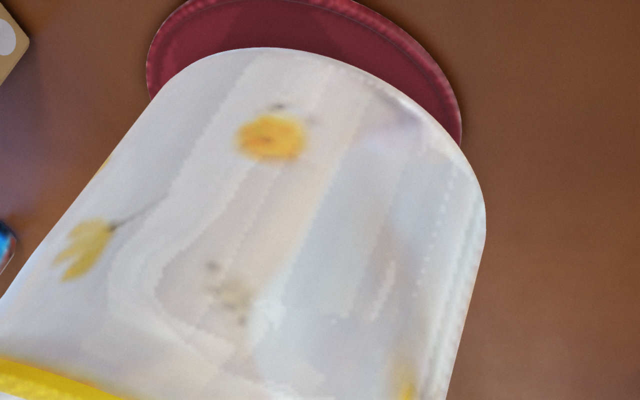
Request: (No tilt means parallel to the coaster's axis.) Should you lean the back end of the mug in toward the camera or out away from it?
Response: away
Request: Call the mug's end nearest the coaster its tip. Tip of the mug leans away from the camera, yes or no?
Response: Yes
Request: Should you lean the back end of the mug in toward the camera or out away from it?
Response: away
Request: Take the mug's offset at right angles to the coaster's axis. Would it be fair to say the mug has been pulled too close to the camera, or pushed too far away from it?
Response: pulled
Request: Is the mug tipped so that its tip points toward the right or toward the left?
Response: Its tip points toward the right.
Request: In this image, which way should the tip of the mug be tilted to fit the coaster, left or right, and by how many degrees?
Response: Left, 6 degrees
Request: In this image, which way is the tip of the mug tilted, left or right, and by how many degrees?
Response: Right, 6 degrees
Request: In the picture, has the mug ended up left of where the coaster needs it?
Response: No
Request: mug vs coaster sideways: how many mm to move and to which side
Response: 9.4 mm, left
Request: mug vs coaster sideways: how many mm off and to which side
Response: 9.4 mm, right
